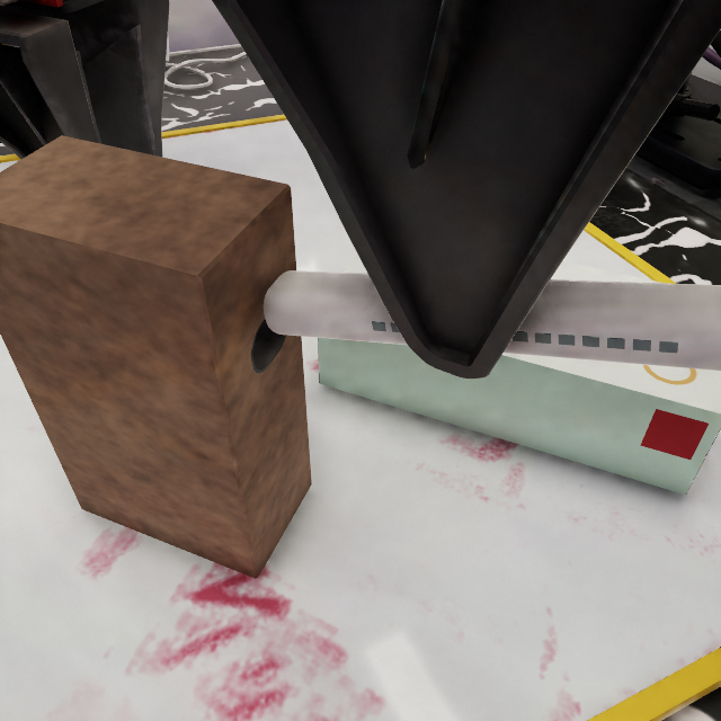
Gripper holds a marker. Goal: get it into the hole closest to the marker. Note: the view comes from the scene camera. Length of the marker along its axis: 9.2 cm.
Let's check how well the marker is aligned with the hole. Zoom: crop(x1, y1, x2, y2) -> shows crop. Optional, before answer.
crop(140, 140, 420, 420)
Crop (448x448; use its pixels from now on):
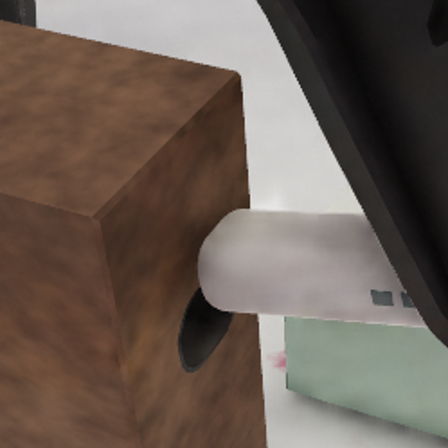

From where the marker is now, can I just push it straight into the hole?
Not yet. Swing the marker's back end 9.6 deg toward the bottom of the picture and 9.9 deg to the far side, pivoting on its leading end. Shift the marker 7 mm toward the bottom of the picture and 6 mm to the far side. Then slide it straight in.
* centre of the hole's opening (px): (209, 316)
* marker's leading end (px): (223, 259)
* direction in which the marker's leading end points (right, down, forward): [-0.90, -0.09, 0.43]
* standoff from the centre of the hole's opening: 2 mm
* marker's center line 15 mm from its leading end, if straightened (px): (337, 290)
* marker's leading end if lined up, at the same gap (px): (226, 321)
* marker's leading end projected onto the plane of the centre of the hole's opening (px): (204, 254)
